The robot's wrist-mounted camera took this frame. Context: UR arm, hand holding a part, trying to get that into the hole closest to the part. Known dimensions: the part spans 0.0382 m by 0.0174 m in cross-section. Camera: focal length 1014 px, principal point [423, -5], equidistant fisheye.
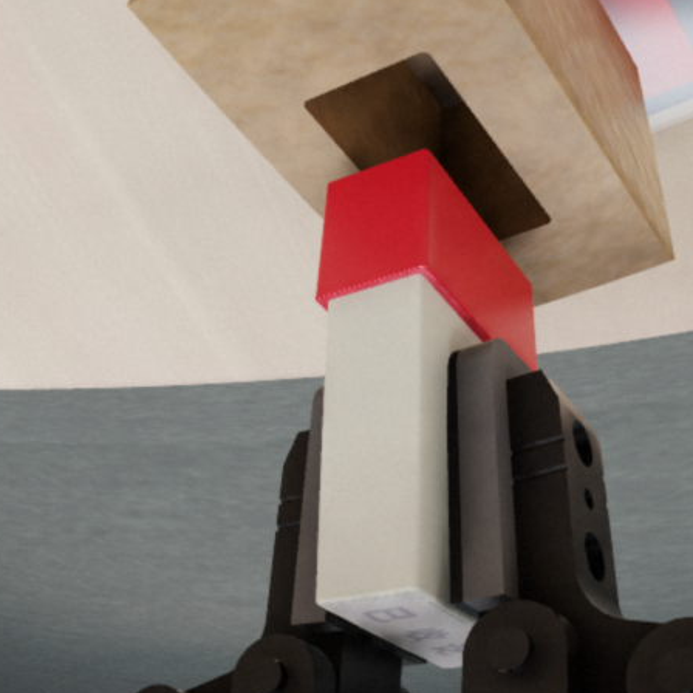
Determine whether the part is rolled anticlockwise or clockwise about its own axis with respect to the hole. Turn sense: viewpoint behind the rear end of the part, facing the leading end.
Clockwise
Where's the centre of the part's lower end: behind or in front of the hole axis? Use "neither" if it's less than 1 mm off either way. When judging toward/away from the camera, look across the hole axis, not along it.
Behind
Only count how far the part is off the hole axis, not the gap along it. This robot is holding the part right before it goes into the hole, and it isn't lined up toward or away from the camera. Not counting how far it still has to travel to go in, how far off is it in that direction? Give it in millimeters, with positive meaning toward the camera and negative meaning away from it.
-10 mm
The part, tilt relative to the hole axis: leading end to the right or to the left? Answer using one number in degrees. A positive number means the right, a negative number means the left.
-1
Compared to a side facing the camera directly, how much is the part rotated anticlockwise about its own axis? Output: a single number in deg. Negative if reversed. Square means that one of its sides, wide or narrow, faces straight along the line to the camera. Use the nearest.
28
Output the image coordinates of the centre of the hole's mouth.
[434, 166]
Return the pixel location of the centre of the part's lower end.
[435, 237]
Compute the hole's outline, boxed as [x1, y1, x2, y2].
[300, 49, 553, 261]
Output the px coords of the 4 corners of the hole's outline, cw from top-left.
[300, 103], [426, 49], [553, 221], [440, 261]
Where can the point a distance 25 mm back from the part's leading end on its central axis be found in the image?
[434, 370]
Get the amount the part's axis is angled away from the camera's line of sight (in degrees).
51
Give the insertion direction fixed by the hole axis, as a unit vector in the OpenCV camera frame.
[0.02, -0.59, 0.80]
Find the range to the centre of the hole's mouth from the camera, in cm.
15.9 cm
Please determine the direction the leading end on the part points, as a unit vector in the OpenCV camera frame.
[0.01, -0.60, 0.80]
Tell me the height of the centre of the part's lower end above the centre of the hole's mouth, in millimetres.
6
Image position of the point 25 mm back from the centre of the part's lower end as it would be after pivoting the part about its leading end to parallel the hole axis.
[432, 370]
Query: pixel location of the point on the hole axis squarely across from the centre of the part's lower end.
[433, 194]
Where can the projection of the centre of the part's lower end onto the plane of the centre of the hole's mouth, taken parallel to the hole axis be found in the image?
[435, 210]
